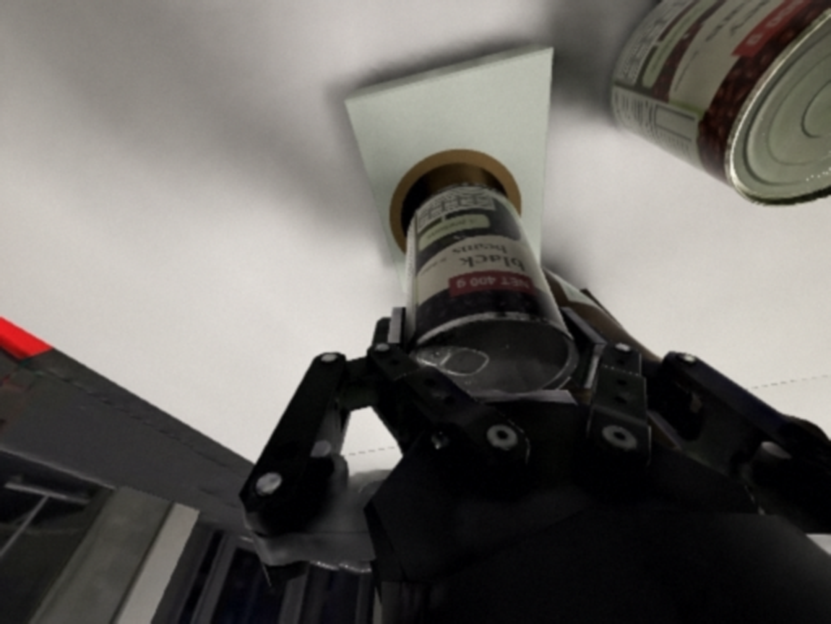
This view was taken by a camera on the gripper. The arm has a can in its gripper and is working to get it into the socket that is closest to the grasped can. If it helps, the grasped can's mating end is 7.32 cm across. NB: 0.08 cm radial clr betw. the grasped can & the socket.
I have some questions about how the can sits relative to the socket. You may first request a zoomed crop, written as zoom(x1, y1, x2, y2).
zoom(290, 130, 680, 520)
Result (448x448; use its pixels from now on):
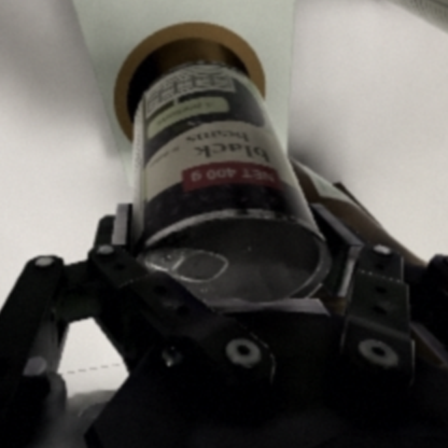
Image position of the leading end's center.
(197, 120)
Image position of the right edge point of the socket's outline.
(251, 89)
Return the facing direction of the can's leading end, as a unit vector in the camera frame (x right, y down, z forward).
[-0.01, -0.73, 0.68]
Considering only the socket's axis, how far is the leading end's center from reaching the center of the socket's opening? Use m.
0.0164 m
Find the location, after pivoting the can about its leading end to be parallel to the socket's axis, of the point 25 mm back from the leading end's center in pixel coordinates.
(201, 144)
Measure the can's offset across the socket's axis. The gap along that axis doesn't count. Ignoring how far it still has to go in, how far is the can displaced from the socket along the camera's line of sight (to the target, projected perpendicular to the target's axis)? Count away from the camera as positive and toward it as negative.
+4.0 mm
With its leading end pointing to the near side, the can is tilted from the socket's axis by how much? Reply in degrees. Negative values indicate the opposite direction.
4.9
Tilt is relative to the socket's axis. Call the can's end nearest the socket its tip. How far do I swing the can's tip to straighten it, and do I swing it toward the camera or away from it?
4.9°, away from the camera
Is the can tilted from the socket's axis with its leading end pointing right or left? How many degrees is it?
0.1° left
